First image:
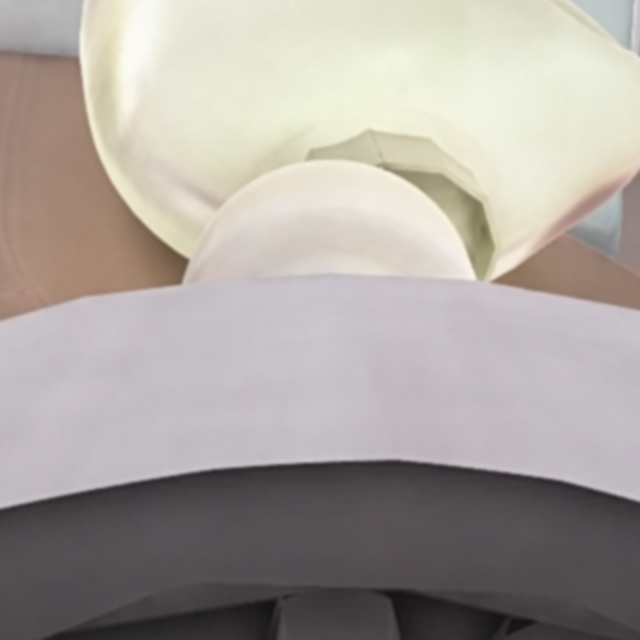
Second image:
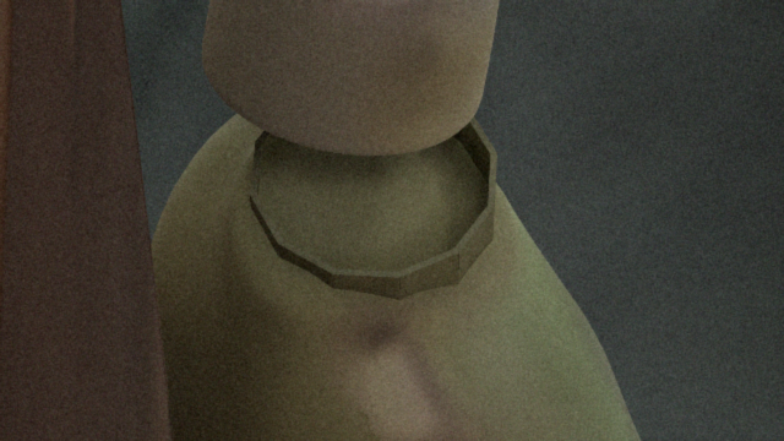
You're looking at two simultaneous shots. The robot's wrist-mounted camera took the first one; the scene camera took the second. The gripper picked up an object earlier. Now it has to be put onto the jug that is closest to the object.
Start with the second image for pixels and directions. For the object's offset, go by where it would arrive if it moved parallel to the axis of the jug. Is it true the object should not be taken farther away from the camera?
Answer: Yes
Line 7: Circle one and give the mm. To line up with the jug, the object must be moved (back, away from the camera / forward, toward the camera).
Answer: Forward, toward the camera, 14.3 mm
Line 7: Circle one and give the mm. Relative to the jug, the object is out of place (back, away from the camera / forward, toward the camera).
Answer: Back, away from the camera, 14.3 mm
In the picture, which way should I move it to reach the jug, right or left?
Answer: right
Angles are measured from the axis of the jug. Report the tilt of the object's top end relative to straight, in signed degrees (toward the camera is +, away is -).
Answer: -20°
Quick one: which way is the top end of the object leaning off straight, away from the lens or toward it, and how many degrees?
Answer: Away from the lens, 20°
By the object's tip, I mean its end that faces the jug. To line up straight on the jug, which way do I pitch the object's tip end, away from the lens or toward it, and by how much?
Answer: Away from the lens, 20°
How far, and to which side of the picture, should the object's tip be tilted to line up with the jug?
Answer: 10° to the right
